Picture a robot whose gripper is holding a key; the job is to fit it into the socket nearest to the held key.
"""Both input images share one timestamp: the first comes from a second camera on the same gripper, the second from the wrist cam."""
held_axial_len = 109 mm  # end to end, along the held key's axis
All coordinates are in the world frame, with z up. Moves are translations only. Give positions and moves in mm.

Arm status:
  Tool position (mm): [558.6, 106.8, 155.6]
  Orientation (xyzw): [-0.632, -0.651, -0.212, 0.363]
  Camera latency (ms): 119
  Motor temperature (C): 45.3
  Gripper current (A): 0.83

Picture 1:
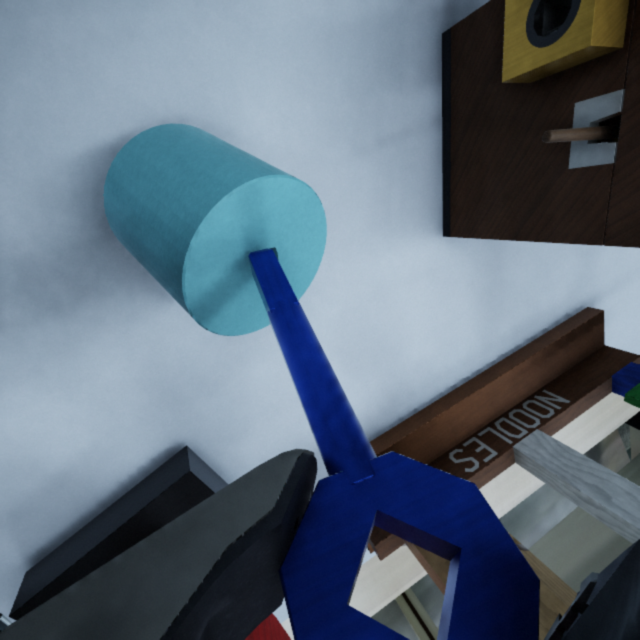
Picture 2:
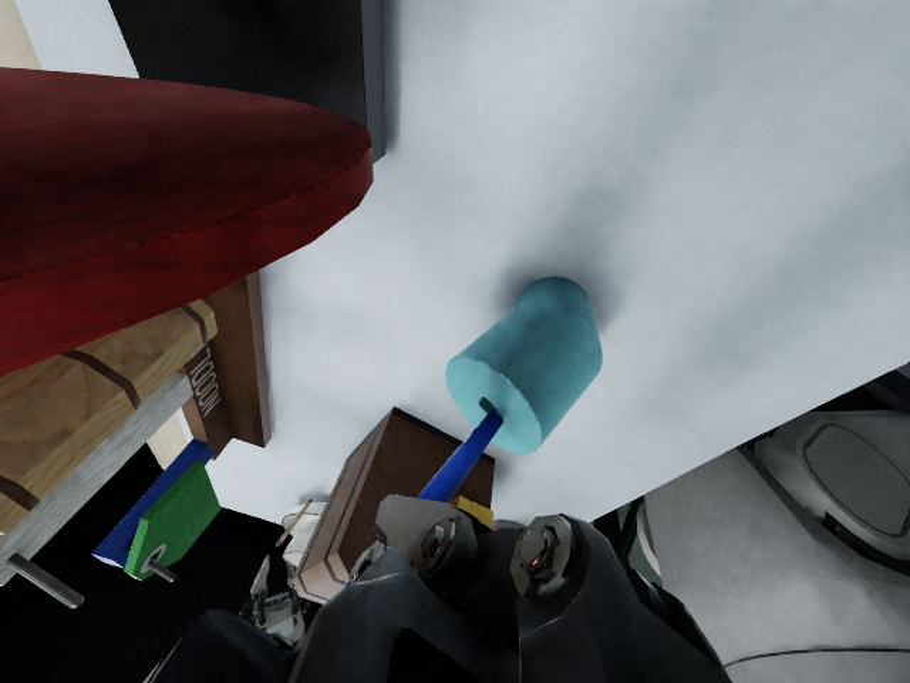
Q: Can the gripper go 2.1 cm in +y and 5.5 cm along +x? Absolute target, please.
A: [613.6, 127.8, 155.6]
